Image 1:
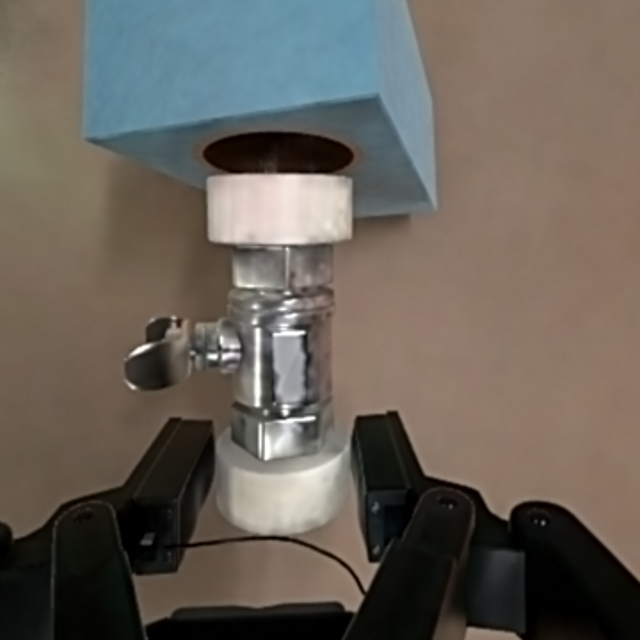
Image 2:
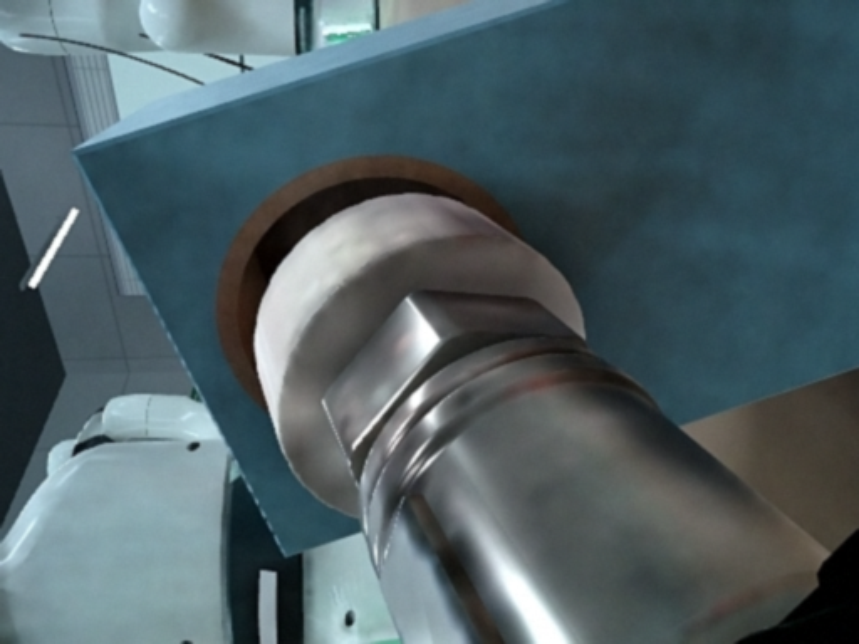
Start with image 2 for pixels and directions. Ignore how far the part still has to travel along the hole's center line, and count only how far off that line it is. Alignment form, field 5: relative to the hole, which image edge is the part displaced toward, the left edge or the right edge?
Right edge
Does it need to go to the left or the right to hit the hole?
left
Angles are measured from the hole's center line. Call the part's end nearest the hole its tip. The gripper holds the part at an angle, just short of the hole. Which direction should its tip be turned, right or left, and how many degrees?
Right, 12 degrees
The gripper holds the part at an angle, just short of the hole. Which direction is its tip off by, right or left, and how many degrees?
Left, 12 degrees
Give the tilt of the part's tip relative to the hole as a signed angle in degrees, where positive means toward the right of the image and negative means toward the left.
-12°
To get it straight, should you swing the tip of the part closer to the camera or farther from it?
farther
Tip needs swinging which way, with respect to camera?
Away from the camera.
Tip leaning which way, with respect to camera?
Toward the camera.
